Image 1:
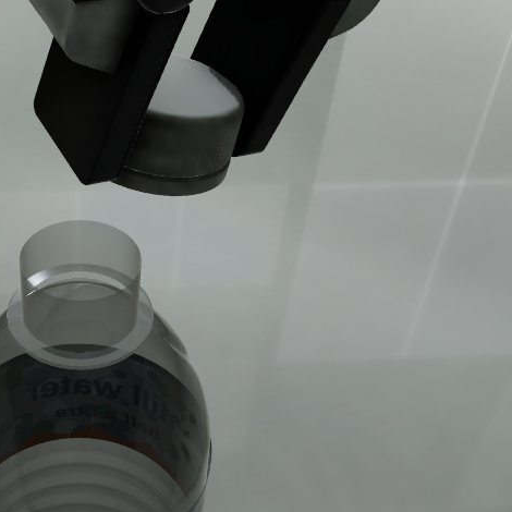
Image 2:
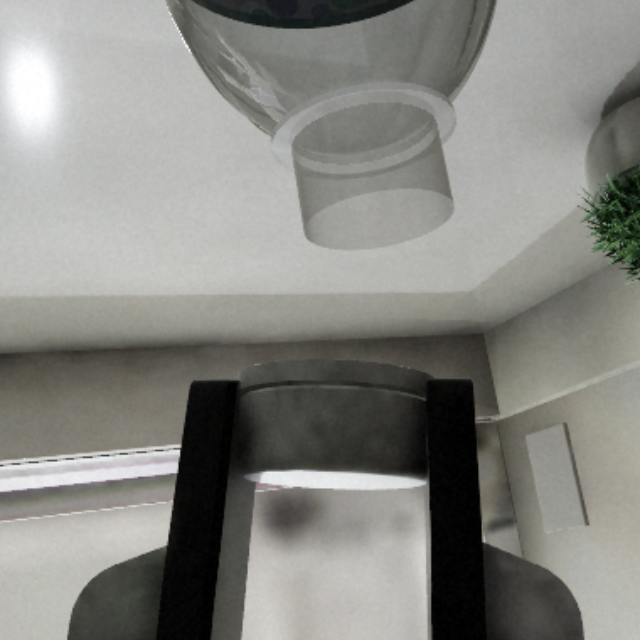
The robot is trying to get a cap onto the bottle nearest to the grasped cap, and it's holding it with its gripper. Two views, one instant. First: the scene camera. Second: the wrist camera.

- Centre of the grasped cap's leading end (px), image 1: [148, 152]
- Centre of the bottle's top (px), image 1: [80, 310]
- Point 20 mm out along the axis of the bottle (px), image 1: [80, 239]
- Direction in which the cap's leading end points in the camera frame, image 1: [-0.18, 0.80, 0.57]
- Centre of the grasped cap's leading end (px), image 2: [338, 381]
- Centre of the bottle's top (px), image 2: [364, 141]
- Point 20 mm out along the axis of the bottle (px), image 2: [384, 249]
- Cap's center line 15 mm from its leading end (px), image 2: [334, 481]
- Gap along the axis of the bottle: 42 mm
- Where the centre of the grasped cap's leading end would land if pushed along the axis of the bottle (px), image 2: [299, 131]
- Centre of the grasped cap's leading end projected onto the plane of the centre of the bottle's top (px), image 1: [138, 312]
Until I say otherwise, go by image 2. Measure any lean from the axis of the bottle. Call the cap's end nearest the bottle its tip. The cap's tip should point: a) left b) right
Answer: a
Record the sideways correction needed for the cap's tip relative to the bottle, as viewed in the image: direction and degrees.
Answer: Left, 11°
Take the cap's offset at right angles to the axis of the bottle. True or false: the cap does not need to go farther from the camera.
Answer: False
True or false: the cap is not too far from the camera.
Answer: True
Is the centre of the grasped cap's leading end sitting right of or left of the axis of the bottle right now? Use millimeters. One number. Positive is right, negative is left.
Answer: -10
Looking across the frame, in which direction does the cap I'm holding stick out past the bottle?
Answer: To the left.
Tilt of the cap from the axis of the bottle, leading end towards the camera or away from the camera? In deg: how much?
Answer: 0°
